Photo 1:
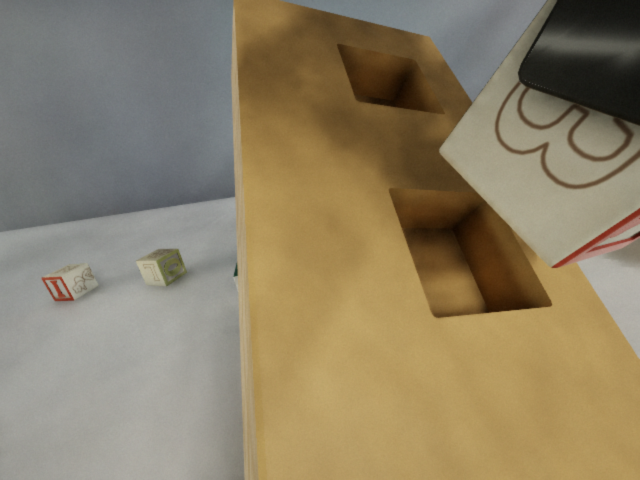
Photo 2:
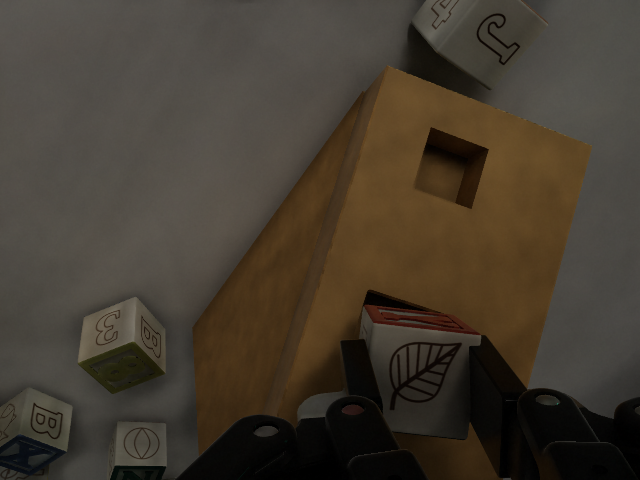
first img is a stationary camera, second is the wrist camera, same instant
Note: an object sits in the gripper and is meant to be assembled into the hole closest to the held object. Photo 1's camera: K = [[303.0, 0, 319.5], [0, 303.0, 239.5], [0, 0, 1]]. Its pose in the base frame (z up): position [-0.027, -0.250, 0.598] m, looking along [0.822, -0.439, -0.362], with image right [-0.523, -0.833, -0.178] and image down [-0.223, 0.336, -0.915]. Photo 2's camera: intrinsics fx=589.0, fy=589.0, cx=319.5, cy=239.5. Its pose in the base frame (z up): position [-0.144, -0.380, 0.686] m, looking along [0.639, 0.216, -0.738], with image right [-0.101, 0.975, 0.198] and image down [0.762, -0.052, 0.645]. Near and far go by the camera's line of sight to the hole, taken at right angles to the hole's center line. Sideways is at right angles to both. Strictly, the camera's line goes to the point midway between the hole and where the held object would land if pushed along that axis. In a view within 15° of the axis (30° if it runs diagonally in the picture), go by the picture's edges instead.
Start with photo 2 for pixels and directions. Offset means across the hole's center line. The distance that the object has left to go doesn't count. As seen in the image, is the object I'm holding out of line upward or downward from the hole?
downward

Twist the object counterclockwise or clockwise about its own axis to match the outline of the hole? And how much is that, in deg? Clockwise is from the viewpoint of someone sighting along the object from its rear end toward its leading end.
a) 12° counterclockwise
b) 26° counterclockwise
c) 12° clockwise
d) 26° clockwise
c

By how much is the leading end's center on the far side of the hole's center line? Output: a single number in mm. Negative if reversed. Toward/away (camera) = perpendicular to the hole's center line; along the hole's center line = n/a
-2.8

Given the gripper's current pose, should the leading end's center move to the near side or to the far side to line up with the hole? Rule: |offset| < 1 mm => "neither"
Far side

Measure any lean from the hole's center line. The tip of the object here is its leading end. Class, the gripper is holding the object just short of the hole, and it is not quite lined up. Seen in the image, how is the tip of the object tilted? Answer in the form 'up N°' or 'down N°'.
up 9°

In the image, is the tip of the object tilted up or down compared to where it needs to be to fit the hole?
up

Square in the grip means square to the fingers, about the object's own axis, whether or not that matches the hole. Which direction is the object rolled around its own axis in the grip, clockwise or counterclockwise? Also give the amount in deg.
9° clockwise

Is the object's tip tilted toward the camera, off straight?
No.
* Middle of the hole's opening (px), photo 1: [467, 244]
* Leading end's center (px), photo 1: [526, 200]
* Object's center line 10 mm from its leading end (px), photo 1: [571, 160]
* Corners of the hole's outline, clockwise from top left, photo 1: [387, 187], [490, 193], [554, 306], [433, 318]
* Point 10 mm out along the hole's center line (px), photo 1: [498, 220]
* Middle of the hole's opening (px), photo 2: [397, 348]
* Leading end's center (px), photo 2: [403, 355]
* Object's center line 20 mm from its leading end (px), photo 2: [414, 371]
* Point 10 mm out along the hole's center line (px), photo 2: [407, 351]
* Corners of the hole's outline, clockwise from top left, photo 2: [367, 288], [454, 316], [427, 407], [339, 381]
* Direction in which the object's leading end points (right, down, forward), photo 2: [-0.02, -0.05, 1.00]
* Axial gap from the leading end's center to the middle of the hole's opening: 15.5 mm
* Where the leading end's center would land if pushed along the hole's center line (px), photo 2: [389, 349]
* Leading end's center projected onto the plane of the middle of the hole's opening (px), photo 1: [474, 240]
